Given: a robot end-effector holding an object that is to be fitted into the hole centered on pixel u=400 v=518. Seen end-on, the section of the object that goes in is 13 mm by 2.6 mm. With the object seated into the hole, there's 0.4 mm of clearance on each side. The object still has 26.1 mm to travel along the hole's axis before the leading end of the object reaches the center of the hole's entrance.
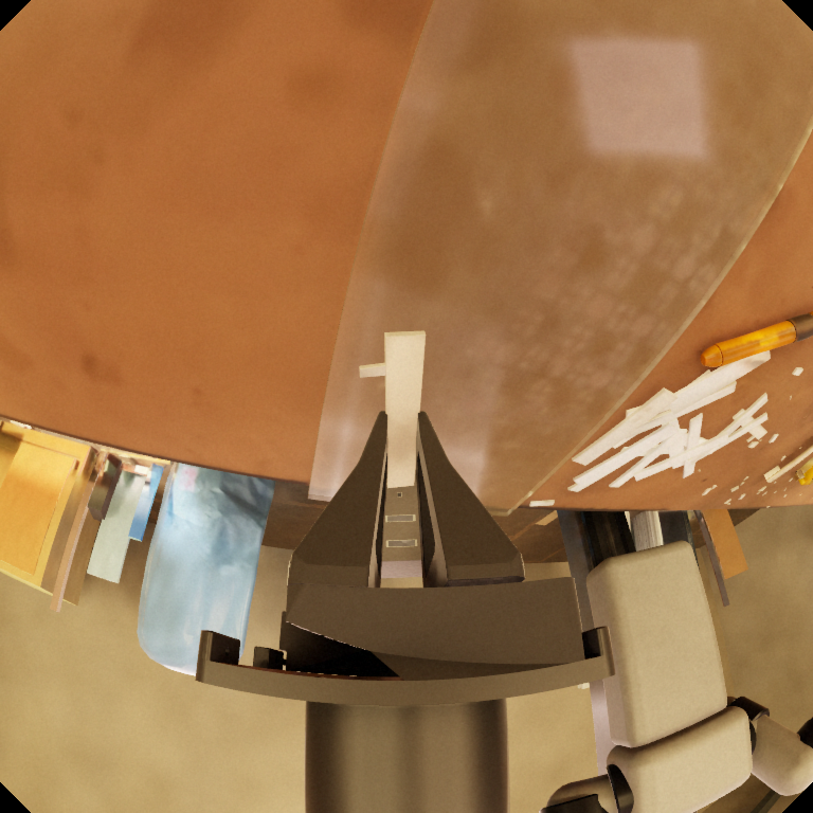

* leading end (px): (400, 484)
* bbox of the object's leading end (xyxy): [386, 481, 414, 488]
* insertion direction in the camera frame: [-0.01, 0.65, 0.76]
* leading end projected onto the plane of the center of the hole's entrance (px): (400, 508)

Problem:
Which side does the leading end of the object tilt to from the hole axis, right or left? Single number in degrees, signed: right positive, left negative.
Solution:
0

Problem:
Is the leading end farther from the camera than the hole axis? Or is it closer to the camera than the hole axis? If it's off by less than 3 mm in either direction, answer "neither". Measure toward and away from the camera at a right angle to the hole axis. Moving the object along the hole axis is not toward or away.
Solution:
farther

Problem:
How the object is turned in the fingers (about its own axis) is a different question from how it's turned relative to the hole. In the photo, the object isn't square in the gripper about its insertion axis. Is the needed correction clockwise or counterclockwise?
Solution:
Clockwise

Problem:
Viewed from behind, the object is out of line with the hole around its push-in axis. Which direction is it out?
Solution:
Counterclockwise

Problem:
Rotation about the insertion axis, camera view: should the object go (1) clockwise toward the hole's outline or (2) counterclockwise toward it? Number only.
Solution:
1

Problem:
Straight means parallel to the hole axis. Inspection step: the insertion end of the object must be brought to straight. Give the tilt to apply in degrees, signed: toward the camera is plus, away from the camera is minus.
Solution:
-5°

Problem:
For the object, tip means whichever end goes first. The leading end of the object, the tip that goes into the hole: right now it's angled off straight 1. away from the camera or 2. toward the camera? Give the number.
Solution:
2
